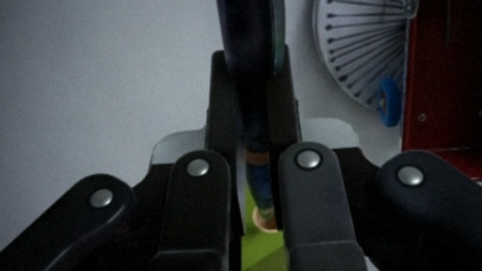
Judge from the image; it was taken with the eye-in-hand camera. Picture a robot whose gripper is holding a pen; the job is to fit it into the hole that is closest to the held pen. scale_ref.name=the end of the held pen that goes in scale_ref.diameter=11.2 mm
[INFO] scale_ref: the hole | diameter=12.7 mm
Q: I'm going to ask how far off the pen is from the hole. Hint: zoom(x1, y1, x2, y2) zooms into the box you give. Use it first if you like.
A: zoom(210, 131, 350, 271)
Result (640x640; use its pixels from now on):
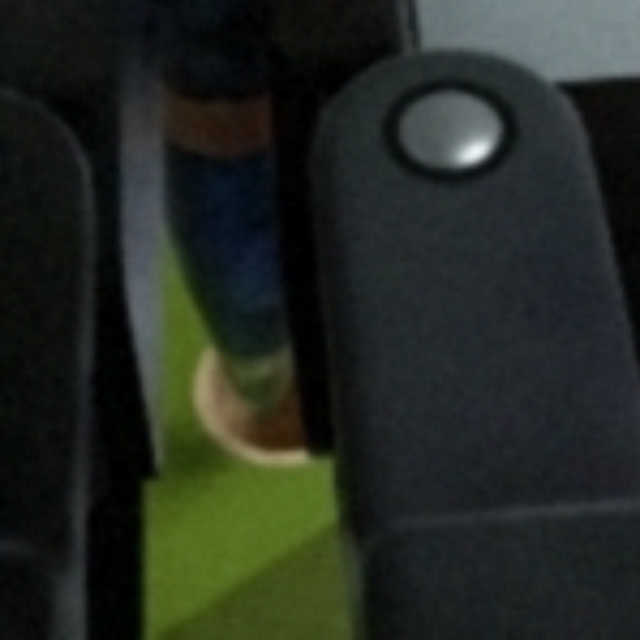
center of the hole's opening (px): (282, 385)
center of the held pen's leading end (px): (262, 406)
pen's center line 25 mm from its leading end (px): (245, 247)
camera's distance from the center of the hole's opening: 20.1 cm
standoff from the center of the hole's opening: 8 mm
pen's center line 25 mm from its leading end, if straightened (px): (243, 243)
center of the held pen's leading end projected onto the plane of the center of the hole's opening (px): (267, 449)
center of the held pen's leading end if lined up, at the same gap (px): (278, 341)

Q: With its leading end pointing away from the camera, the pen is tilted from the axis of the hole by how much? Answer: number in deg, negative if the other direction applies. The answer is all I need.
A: 1

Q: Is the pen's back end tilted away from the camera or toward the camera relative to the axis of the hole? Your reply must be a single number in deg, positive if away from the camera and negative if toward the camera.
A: -1

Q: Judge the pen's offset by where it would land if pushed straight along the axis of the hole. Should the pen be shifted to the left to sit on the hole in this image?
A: No

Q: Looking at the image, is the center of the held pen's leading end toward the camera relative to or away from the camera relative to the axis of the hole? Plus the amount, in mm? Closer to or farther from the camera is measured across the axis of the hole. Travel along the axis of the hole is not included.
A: 6 mm toward

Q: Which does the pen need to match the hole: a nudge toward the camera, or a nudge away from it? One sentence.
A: It needs a nudge away from the camera.
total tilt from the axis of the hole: 1 degree
